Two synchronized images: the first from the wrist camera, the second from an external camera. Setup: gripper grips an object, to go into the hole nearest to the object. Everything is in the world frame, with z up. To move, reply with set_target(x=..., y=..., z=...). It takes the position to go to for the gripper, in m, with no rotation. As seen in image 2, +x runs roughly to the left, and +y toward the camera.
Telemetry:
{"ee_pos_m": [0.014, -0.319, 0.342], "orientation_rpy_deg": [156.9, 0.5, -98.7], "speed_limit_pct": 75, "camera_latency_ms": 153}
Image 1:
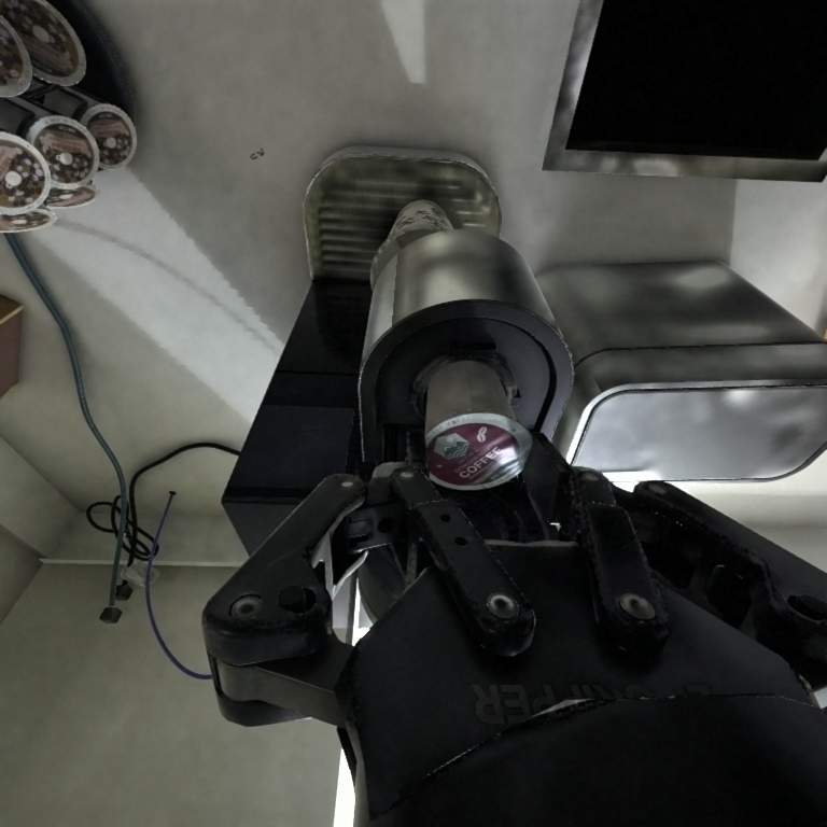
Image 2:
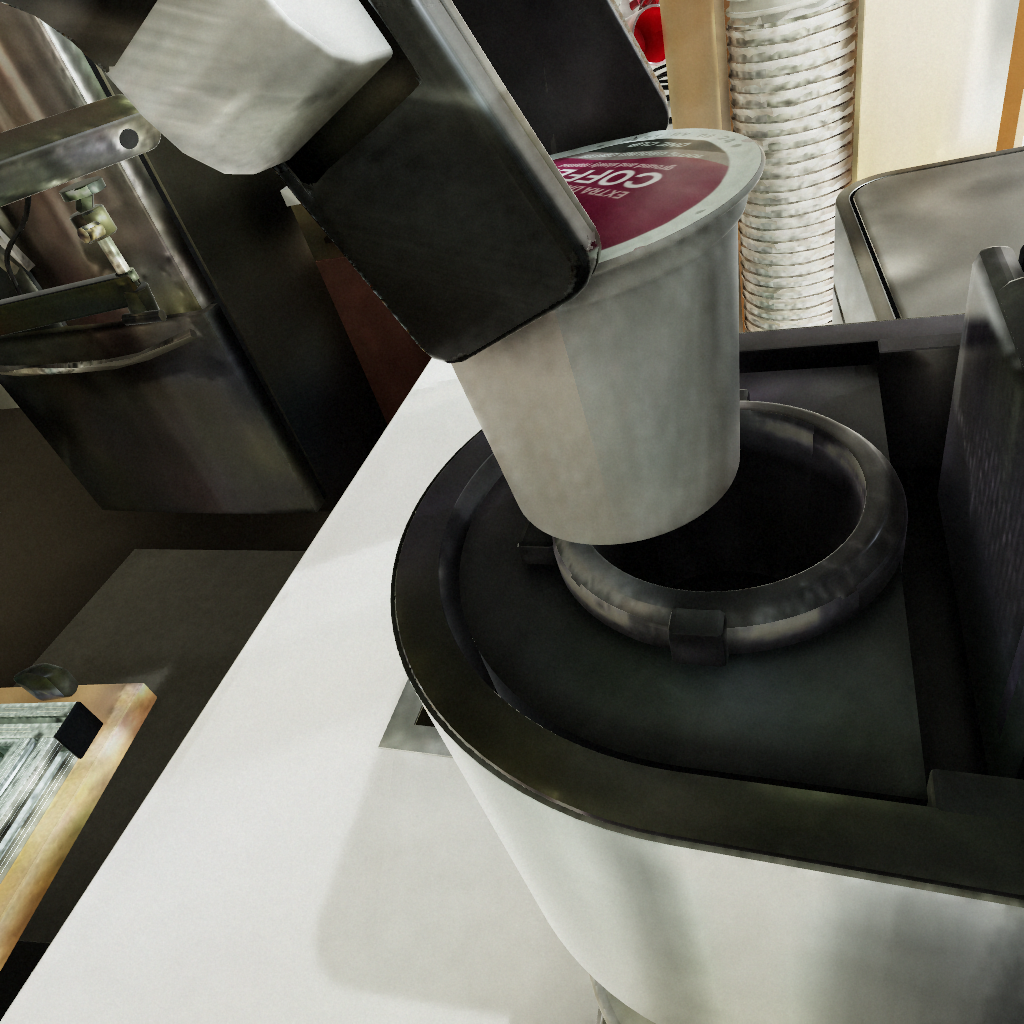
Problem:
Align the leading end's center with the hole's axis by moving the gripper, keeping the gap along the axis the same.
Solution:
set_target(x=0.000, y=-0.320, z=0.342)
